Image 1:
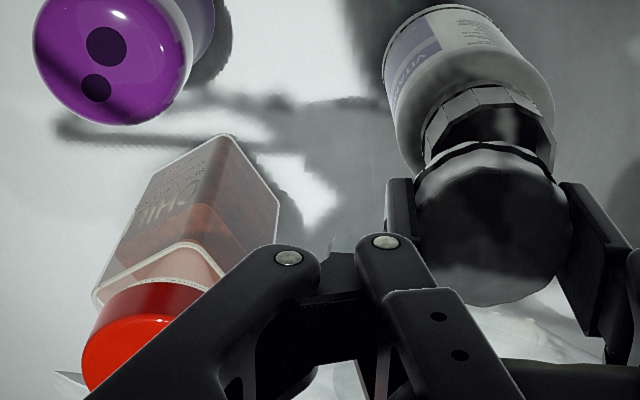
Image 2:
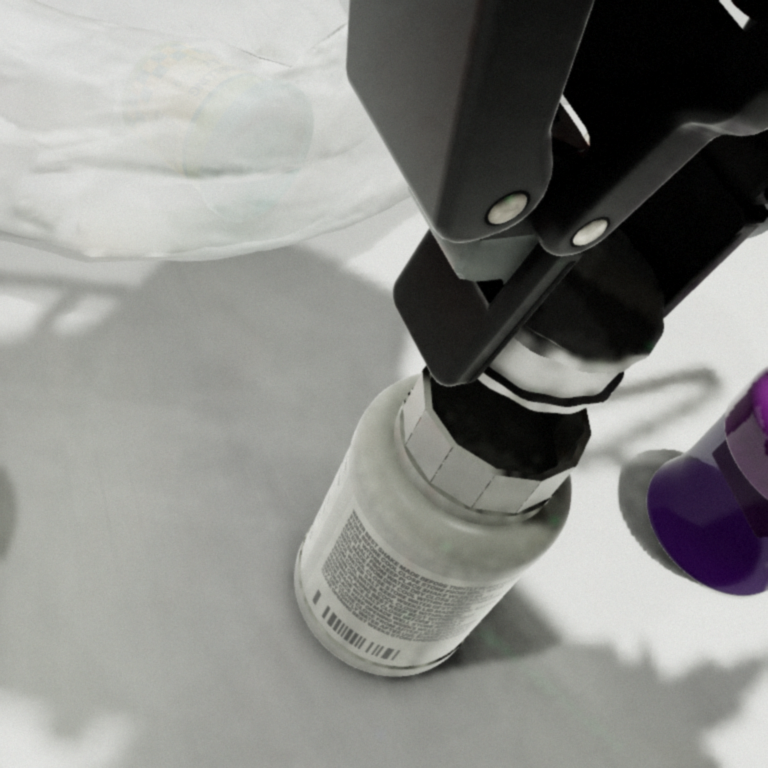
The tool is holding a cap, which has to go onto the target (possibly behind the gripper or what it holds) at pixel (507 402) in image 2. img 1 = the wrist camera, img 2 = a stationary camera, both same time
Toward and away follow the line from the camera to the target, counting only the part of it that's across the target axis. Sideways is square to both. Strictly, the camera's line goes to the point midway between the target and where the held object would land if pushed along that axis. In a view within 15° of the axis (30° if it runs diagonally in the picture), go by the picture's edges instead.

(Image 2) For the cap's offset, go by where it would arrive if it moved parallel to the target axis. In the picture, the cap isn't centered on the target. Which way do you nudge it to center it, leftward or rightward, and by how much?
Rightward, 5 mm

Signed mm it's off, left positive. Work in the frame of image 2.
5 mm

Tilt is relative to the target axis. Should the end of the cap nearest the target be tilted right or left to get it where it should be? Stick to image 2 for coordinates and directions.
right

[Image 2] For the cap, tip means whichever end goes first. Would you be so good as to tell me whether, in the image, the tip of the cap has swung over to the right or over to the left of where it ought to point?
It has swung 5.2° over to the left.

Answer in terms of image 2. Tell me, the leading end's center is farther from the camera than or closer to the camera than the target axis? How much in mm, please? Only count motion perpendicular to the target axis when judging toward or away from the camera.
farther, 9 mm

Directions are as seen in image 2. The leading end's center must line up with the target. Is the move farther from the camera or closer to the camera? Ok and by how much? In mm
closer, 9 mm
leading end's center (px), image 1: (480, 212)
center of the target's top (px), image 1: (492, 161)
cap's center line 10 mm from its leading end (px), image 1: (487, 231)
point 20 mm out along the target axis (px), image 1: (511, 198)
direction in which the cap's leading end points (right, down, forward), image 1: [0.06, -0.43, 0.90]
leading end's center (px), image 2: (527, 321)
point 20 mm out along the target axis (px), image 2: (552, 334)
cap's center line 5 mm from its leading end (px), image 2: (541, 304)
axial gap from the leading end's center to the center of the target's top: 12 mm
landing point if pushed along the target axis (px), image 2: (502, 361)
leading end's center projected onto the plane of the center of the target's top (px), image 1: (471, 190)
